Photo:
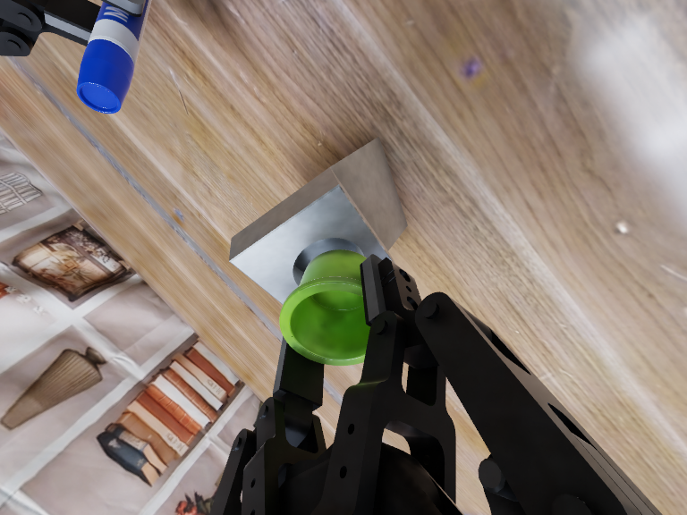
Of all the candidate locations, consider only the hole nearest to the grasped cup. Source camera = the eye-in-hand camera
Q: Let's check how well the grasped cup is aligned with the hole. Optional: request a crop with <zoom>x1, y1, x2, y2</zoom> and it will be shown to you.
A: <zoom>220, 200, 400, 380</zoom>
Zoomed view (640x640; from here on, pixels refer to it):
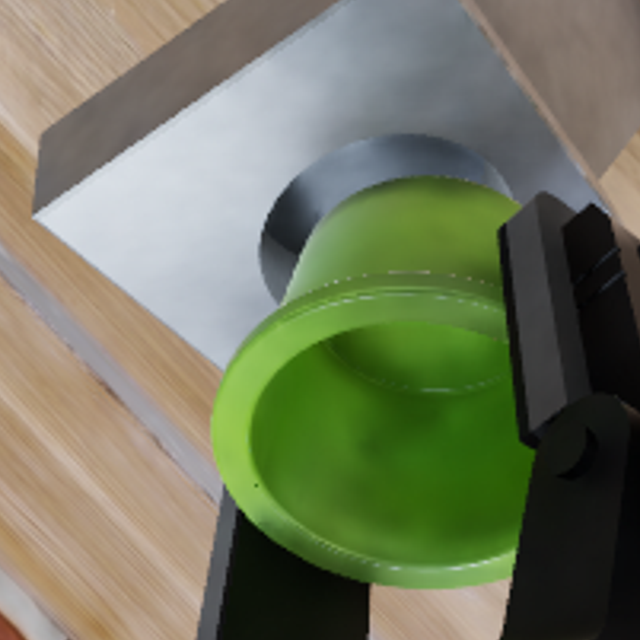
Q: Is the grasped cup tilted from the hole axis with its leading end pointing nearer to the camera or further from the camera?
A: further
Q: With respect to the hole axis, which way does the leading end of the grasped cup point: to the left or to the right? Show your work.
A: Leading end at [431, 287]
30 mm back along its center line: [419, 428]
If it were straight, that would be at [482, 436]
The difference has a component of 57.6 px to the left
At about 7.77 px/mm, that's 57.6 / 7.77 = 7.4 mm
Its rear end leans asin(7.4 / 30) = 14° that way, so its leading end points to the right
=> right
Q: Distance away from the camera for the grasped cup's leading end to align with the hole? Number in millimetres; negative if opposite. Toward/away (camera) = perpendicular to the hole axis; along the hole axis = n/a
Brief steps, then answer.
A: Leading end at [431, 287], hole at [390, 244]
Gap along the axis ≈ 20.0 mm
Pushed straight in, it lands at [405, 209]
Its miss has a component of 28.8 px nearer to the camera
Scale that way ≈ 4.65 px/mm
Offset = 28.8 / 4.65 = 6.2 mm
=> 6.2
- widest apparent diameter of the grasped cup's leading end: 267 px
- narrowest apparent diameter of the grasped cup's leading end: 213 px
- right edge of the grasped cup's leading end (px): [563, 264]
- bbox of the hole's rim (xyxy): [259, 134, 515, 341]
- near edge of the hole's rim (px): [355, 142]
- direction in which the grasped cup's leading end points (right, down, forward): [0.05, -0.54, 0.84]
